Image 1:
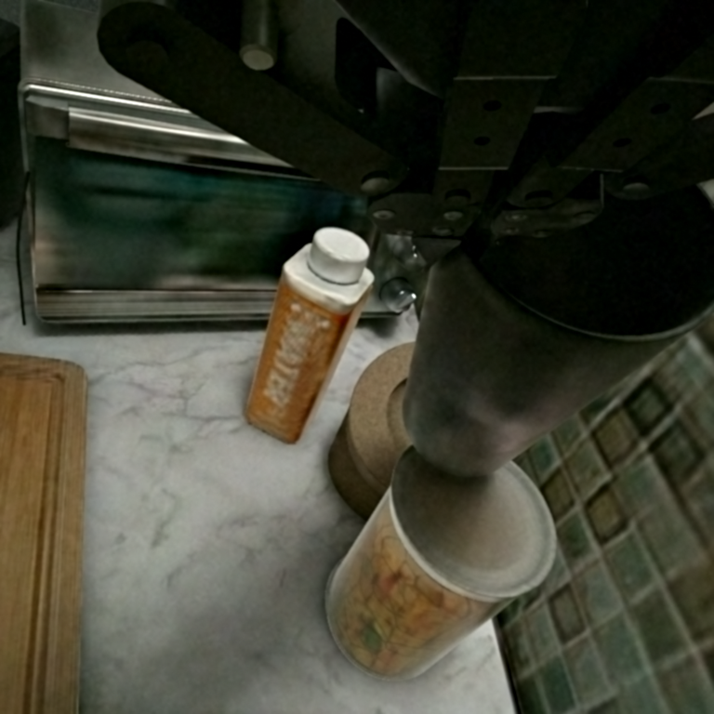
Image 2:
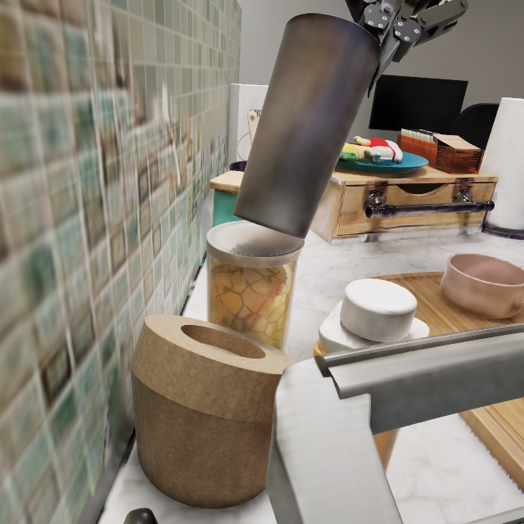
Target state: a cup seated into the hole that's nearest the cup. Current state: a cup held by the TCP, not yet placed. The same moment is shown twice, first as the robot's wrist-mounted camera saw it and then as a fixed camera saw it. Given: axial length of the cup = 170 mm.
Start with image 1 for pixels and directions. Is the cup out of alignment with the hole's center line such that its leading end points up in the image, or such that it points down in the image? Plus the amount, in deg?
down, 5°
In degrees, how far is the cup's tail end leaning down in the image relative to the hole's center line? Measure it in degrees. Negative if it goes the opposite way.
-5
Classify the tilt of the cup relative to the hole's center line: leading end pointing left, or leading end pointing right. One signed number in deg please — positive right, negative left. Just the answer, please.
0
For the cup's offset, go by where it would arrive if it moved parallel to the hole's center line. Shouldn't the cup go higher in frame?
Yes
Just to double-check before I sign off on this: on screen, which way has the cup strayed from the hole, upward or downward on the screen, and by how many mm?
Downward, 29 mm
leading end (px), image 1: (460, 416)
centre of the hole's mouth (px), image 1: (433, 417)
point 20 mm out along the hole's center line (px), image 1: (438, 410)
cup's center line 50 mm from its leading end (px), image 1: (484, 380)
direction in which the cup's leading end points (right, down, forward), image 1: [-0.07, 0.46, 0.88]
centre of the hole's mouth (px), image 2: (223, 340)
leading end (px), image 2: (268, 228)
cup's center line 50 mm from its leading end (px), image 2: (286, 175)
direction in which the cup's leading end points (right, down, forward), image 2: [-0.32, 0.94, 0.08]
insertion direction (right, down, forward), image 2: [-0.32, 0.95, -0.01]
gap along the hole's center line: 104 mm
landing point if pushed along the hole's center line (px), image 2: (231, 336)
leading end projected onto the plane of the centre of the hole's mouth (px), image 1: (426, 454)
